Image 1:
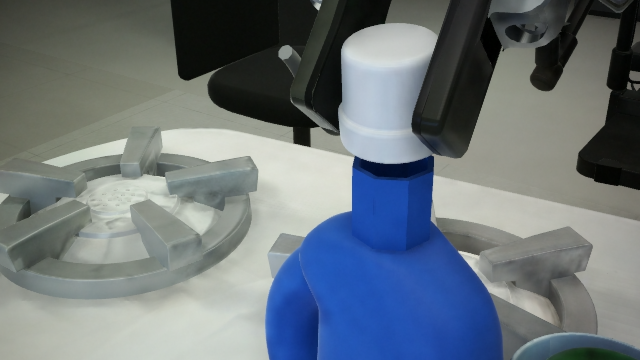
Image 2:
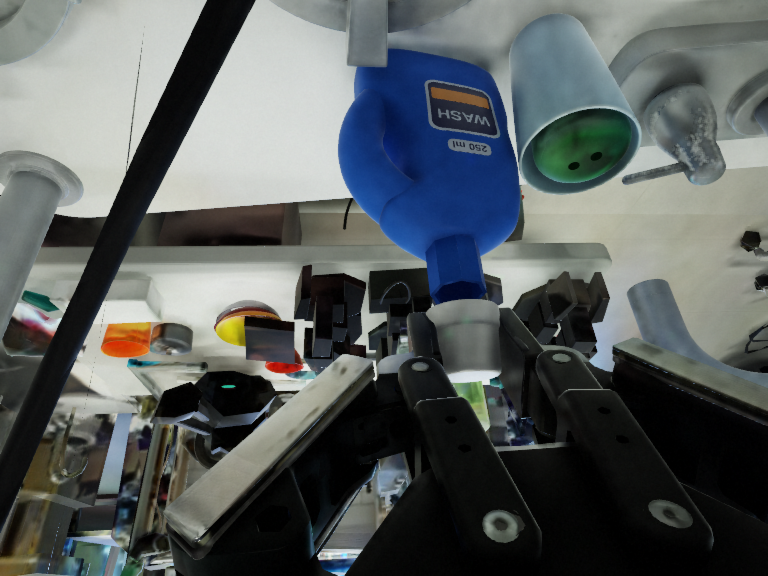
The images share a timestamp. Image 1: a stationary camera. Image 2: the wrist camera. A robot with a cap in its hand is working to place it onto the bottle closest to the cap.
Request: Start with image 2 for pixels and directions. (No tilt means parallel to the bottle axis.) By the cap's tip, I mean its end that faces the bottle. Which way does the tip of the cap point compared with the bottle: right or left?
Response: Right
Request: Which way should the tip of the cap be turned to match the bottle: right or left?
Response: Left
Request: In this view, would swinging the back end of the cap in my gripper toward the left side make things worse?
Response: Yes
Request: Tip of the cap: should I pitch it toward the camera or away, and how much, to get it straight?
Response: Away, 9.3°
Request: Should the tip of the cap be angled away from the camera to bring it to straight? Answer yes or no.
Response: yes
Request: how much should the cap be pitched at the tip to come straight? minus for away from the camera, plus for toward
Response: -9.3°
